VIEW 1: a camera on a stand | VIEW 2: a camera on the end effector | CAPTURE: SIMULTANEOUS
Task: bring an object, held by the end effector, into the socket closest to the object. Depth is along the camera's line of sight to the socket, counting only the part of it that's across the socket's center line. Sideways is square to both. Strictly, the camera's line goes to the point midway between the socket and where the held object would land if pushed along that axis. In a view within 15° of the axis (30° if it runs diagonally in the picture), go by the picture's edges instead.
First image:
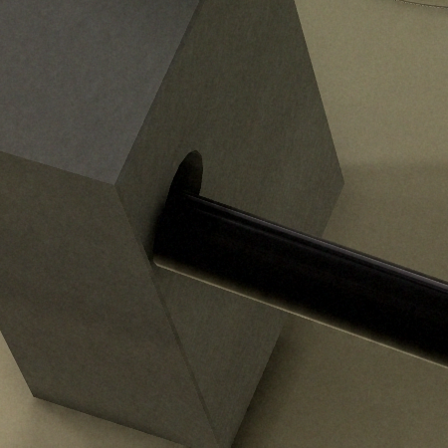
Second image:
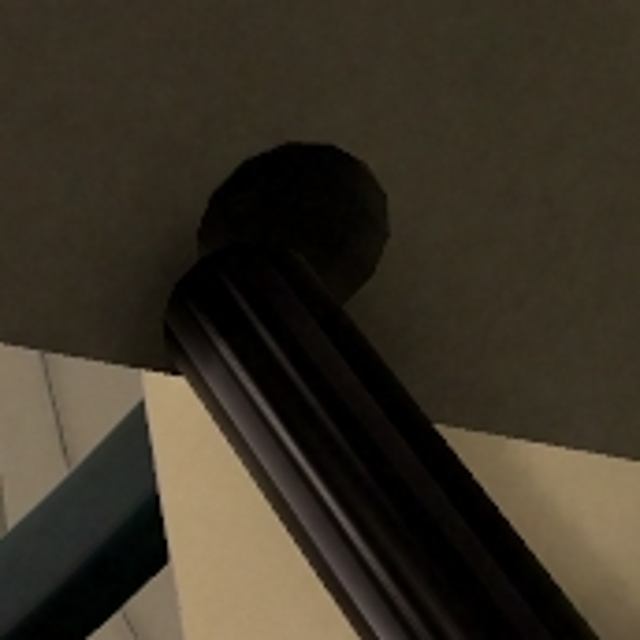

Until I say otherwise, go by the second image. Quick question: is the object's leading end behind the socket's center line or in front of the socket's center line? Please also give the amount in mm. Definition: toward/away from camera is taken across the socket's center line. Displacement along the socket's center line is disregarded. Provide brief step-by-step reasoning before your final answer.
The second image: leading end at [243, 314], socket at [294, 235]
The first image: leading end at [170, 227], socket at [183, 195]
Let g be the gap along the axis, d the offset away from the second image's camera, and s the offset to the right in the second image
s ≈ -6.1 mm
In the second image it looks 2.1 mm out along the axis: 0.55 g + 0.84 d + 0.03 s = 2.1
In the first image it looks -0.5 mm out along the axis: 0.95 g + 0.16 d + 0.28 s = -0.5
Solving: g = 0.9 mm, d = 2.1 mm
Answer: 2.1 mm behind

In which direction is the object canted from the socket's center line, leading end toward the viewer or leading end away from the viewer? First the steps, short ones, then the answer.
If it were straight, the object would be seen about 34° from end-on
It's seen about 37° from end-on
Its tail end leans 37 - 34 = 3° away from the viewer, so its leading end points toward the viewer
Answer: Toward
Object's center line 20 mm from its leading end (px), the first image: [296, 272]
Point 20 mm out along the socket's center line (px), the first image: [309, 233]
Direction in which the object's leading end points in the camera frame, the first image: [-0.91, -0.31, 0.29]
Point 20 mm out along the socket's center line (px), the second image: [405, 374]
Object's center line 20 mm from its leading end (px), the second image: [355, 470]
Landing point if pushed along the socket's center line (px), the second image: [238, 309]
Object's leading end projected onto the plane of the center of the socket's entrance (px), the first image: [164, 226]
